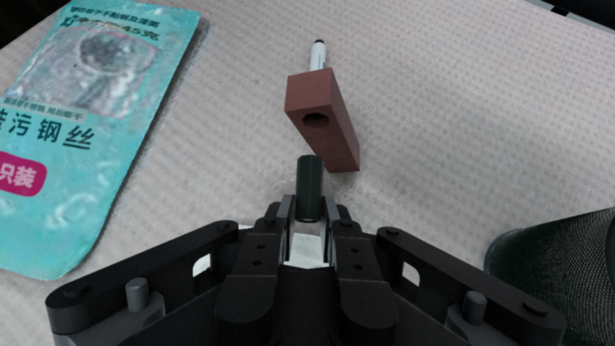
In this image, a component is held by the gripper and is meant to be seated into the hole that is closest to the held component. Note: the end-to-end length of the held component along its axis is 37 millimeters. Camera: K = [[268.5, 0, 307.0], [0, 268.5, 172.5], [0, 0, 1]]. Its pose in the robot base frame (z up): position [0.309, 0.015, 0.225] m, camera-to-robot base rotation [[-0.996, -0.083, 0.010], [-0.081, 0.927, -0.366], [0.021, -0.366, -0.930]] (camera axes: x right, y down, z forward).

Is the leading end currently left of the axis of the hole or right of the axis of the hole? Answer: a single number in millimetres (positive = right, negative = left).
-1.8

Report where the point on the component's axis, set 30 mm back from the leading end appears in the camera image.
[308, 209]

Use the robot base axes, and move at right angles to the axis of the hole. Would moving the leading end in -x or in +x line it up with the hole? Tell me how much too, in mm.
-x, 1.7 mm

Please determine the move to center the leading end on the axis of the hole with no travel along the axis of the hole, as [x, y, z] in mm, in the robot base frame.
[-1.7, 0.0, 6.5]

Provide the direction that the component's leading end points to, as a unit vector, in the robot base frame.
[0.03, -1.00, 0.00]

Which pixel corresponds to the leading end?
[310, 160]

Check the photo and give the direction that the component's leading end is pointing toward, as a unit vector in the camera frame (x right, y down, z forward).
[0.05, -0.93, 0.37]

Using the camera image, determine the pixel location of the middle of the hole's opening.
[316, 120]

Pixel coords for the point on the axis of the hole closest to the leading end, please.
[314, 155]

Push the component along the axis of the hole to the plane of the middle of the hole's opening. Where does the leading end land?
[312, 126]

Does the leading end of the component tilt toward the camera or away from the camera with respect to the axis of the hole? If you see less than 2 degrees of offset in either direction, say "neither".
neither

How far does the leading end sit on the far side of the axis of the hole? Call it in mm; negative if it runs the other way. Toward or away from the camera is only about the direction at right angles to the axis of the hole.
+6.5

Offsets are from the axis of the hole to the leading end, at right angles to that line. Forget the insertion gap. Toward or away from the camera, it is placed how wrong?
Too far away from the camera

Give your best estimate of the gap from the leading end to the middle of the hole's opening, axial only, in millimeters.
23.3 mm
